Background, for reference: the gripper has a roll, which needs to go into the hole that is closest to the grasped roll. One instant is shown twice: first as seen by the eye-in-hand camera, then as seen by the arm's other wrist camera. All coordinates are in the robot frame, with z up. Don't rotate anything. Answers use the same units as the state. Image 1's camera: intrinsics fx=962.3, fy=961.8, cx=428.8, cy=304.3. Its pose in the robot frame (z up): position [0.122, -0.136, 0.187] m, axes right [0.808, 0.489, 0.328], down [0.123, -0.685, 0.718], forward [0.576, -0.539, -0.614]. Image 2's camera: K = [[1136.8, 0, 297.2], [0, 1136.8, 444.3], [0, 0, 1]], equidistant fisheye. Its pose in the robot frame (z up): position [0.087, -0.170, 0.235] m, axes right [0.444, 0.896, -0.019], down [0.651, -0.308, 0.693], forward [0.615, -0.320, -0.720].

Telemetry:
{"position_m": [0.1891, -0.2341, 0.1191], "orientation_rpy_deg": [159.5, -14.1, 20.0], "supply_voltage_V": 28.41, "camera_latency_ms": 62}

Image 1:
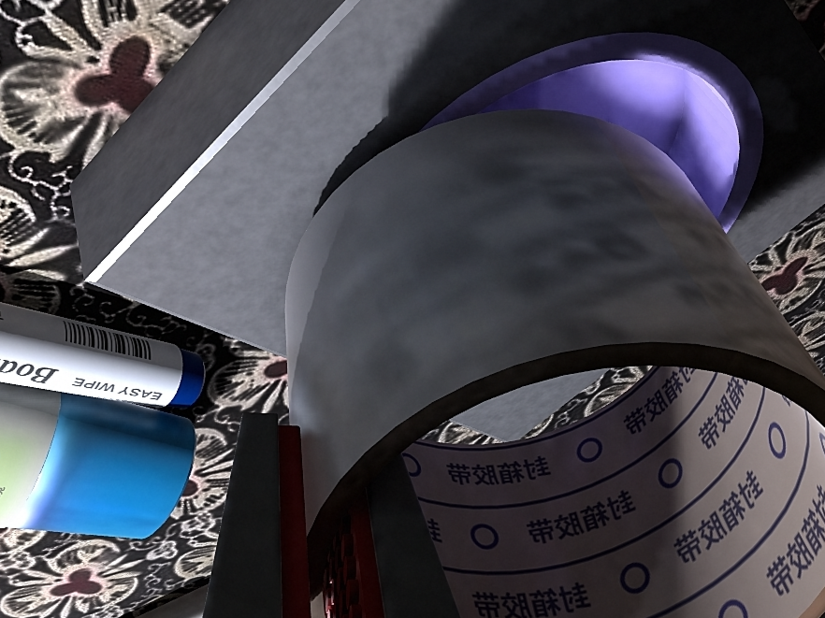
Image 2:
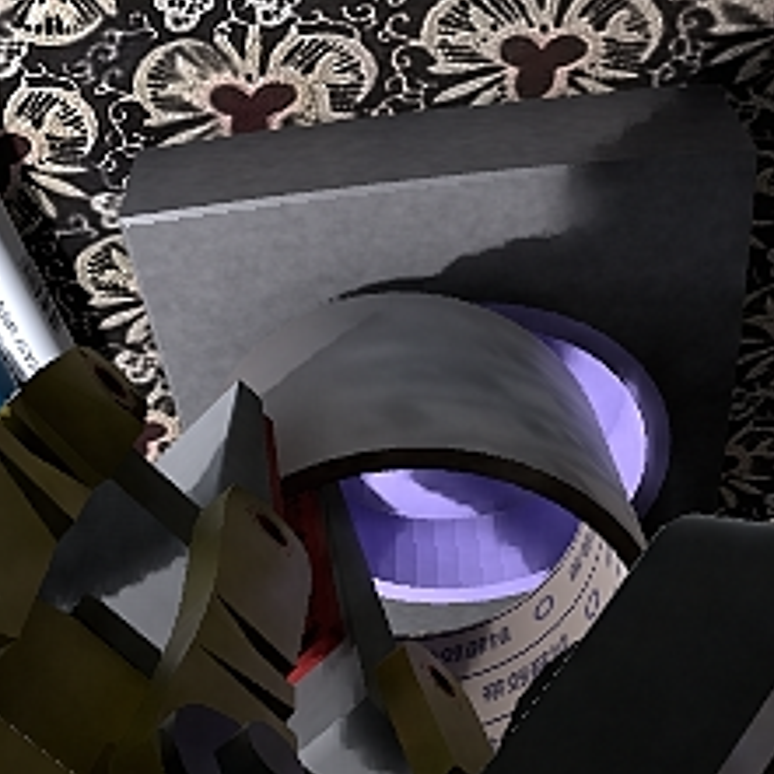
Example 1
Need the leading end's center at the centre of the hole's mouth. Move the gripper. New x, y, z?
[0.2093, -0.2277, 0.1006]
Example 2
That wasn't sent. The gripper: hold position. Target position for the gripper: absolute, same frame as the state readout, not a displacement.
[0.1891, -0.2341, 0.1191]
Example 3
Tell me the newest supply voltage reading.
28.41 V
